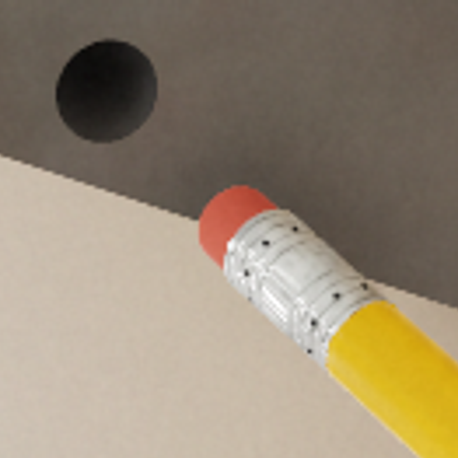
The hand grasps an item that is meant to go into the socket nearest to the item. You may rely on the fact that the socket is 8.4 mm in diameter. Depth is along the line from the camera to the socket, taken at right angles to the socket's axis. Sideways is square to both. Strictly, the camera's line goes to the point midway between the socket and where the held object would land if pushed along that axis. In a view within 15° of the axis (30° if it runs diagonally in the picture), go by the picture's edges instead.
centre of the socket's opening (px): (108, 92)
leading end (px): (228, 219)
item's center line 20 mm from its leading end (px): (391, 367)
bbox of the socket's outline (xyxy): [55, 39, 157, 142]
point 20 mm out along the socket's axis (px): (240, 222)
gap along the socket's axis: 13 mm
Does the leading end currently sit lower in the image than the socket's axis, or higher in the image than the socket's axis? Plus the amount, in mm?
0 mm
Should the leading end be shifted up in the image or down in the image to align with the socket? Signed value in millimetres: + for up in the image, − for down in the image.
0
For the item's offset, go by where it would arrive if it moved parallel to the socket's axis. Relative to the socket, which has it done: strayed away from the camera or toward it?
away
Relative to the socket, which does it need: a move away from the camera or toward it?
toward
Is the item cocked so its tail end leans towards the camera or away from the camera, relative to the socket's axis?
away
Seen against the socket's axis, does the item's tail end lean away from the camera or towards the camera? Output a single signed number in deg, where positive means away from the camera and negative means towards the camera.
7
